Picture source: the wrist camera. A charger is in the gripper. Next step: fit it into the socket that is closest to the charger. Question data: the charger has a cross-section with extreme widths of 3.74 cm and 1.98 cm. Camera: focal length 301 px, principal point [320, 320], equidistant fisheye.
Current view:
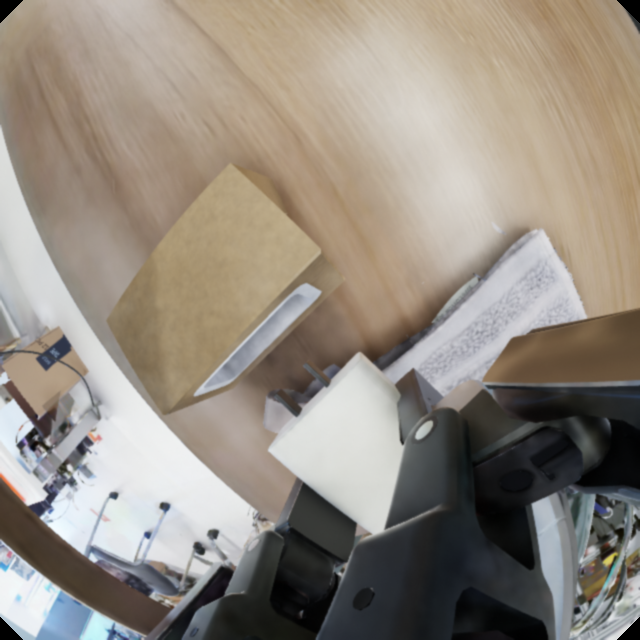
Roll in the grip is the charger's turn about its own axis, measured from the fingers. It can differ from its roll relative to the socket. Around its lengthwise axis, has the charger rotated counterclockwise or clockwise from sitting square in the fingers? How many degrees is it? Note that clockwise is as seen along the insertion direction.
Clockwise, 9°

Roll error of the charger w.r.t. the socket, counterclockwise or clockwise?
Clockwise

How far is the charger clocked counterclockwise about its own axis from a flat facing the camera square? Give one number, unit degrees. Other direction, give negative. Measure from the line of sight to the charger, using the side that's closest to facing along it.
+17

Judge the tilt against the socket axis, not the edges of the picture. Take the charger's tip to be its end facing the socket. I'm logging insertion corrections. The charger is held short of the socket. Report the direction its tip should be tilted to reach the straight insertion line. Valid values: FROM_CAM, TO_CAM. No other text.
FROM_CAM

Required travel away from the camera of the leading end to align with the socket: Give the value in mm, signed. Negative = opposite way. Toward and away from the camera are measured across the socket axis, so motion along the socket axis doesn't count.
-2
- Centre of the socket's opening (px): [258, 342]
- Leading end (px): [291, 377]
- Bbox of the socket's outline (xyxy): [199, 292, 314, 390]
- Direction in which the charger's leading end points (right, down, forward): [-0.72, -0.69, 0.07]
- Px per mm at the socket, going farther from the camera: 0.8
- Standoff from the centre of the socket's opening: 14 mm
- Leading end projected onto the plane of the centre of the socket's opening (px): [261, 342]
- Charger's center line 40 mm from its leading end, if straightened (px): [382, 475]
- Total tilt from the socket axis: 6°
